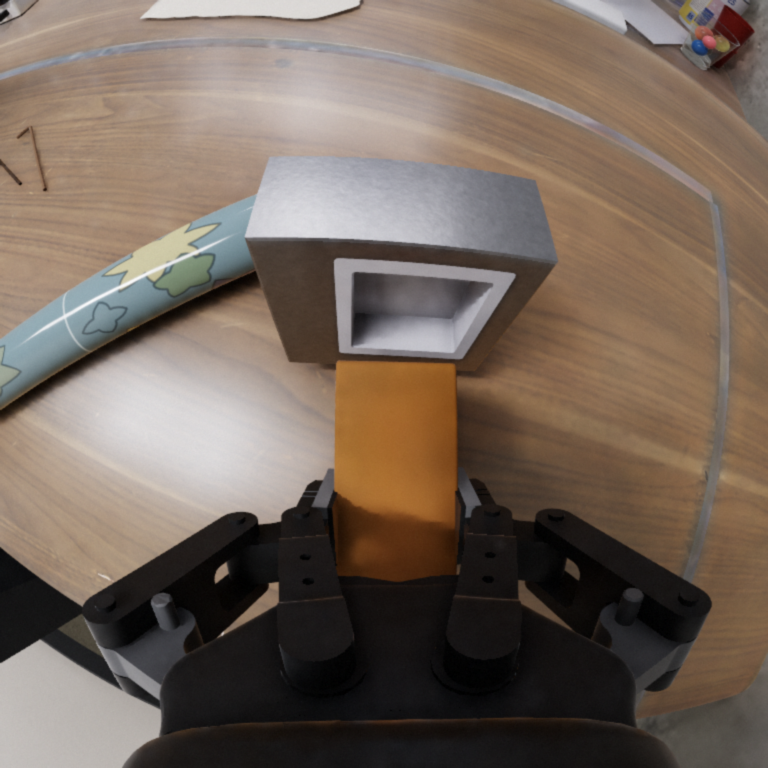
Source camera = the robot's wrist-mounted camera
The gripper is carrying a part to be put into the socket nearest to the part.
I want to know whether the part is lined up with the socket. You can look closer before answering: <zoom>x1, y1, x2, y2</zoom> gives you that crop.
<zoom>170, 170, 640, 640</zoom>
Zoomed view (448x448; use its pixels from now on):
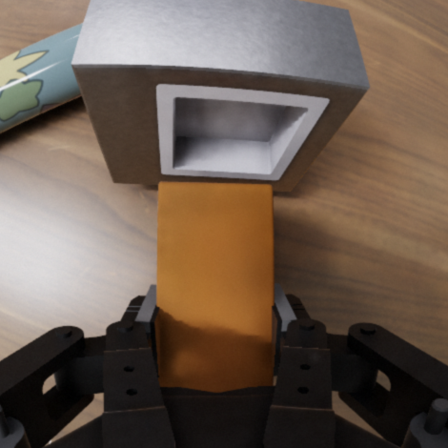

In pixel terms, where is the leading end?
[215, 195]

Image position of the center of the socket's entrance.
[231, 142]

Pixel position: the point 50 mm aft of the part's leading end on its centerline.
[211, 313]

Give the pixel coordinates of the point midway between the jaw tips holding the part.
[215, 311]

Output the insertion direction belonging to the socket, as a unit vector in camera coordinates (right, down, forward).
[0.02, -0.94, 0.33]

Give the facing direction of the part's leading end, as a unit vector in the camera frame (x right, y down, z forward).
[0.03, -0.99, 0.17]

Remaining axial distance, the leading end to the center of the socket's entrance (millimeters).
15.6 mm

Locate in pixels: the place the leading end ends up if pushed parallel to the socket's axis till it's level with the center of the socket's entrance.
[215, 162]

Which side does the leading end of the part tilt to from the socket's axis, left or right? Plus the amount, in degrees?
Right, 1°

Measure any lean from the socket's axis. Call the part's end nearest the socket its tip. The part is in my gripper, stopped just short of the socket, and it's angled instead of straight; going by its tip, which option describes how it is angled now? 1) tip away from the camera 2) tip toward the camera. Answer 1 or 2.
2

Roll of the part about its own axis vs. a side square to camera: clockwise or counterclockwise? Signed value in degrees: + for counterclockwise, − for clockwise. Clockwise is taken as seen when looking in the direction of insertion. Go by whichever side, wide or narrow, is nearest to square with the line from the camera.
0

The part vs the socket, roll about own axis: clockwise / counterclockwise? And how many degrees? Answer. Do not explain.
Counterclockwise, 6°

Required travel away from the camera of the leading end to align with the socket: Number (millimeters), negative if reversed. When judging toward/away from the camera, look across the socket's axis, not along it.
-18.6

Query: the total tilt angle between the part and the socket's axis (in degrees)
10°
